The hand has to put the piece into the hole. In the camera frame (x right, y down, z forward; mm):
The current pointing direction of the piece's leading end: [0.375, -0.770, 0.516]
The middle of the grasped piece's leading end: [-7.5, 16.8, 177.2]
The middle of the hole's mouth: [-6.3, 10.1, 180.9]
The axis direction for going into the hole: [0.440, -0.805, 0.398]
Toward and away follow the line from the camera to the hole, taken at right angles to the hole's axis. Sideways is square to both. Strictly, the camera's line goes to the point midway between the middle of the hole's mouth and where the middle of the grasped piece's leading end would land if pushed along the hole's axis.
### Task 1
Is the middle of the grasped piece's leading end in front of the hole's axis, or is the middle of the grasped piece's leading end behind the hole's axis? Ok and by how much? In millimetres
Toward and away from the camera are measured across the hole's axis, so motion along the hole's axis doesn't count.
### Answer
1 mm in front
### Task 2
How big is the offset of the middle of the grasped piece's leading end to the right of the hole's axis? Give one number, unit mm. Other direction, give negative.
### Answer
2
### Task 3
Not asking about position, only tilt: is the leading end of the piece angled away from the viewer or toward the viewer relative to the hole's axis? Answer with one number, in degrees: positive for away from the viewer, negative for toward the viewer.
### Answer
8
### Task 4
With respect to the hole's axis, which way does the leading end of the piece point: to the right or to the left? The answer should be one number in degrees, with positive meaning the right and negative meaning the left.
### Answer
-2
